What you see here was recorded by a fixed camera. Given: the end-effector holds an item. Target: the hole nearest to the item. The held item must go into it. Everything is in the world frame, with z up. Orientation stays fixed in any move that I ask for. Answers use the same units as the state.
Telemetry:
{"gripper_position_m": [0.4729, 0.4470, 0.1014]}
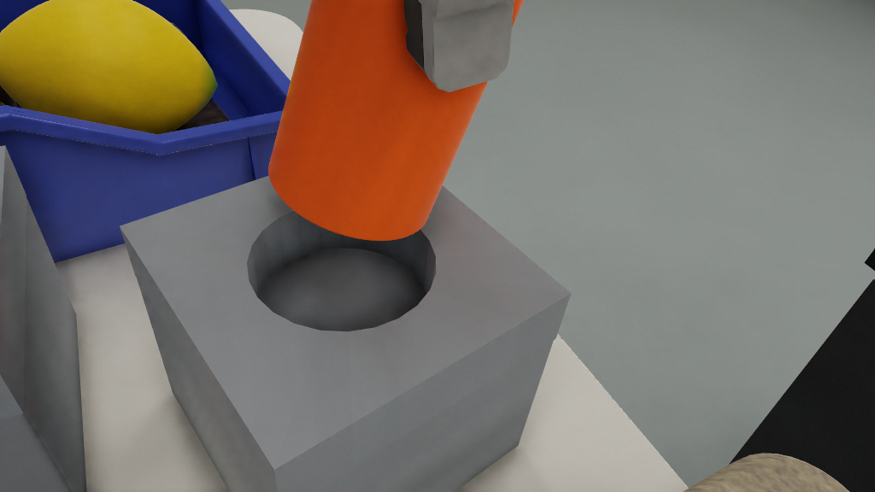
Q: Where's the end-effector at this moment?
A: [0.4729, 0.4470, 0.1014]
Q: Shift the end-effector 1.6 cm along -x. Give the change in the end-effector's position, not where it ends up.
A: [-0.0160, 0.0000, 0.0000]
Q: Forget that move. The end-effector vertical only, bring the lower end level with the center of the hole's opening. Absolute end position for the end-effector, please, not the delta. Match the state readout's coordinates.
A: [0.4729, 0.4470, 0.0917]
